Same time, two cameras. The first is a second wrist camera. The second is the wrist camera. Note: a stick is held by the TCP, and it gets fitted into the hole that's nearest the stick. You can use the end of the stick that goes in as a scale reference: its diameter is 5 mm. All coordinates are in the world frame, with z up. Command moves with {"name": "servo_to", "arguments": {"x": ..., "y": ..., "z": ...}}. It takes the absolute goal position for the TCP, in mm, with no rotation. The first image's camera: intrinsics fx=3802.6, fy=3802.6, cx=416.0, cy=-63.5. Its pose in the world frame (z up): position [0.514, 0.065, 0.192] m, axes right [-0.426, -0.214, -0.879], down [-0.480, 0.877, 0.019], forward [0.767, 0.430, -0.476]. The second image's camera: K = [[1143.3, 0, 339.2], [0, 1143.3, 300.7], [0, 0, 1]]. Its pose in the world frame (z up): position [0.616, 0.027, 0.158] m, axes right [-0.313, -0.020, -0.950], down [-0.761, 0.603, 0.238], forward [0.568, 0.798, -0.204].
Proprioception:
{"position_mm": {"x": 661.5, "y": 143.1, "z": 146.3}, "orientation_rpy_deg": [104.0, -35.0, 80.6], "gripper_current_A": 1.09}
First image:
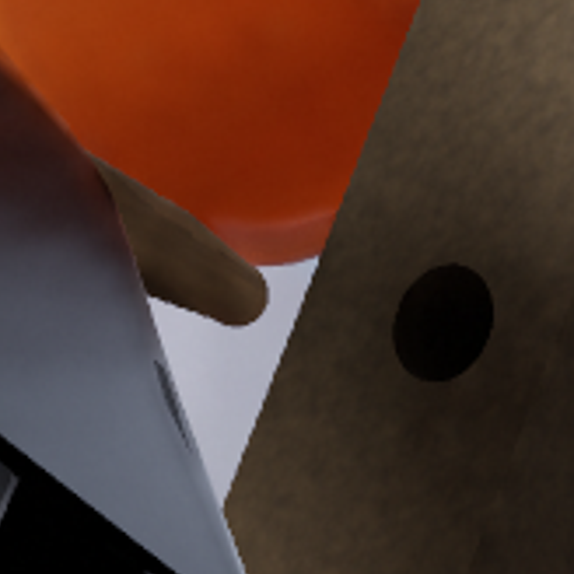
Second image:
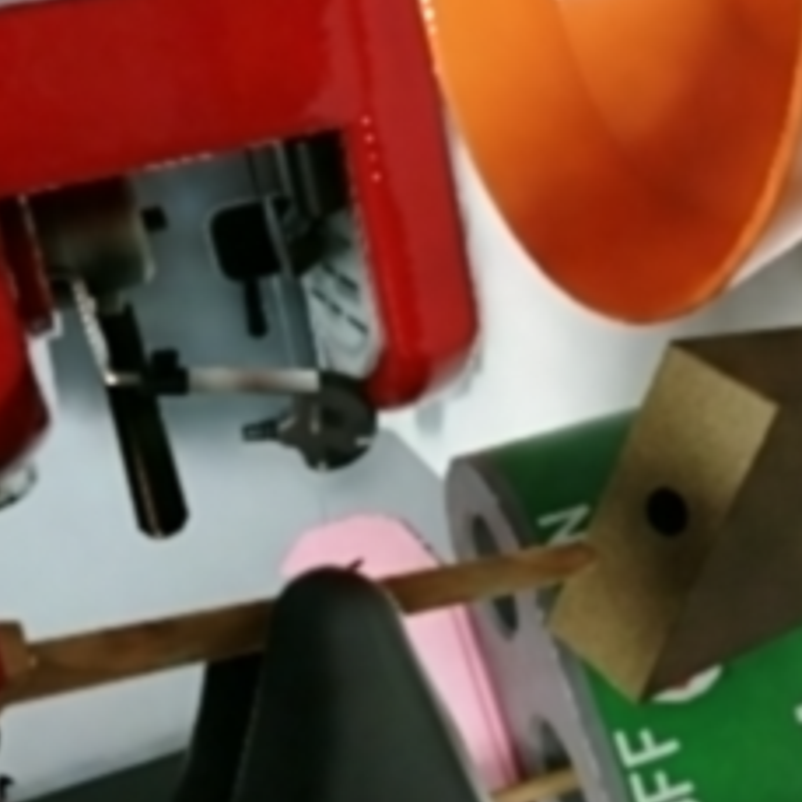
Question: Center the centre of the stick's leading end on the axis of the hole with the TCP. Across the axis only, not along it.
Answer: {"name": "servo_to", "arguments": {"x": 663.6, "y": 140.5, "z": 145.2}}

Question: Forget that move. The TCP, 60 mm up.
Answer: {"name": "servo_to", "arguments": {"x": 661.5, "y": 143.1, "z": 206.3}}
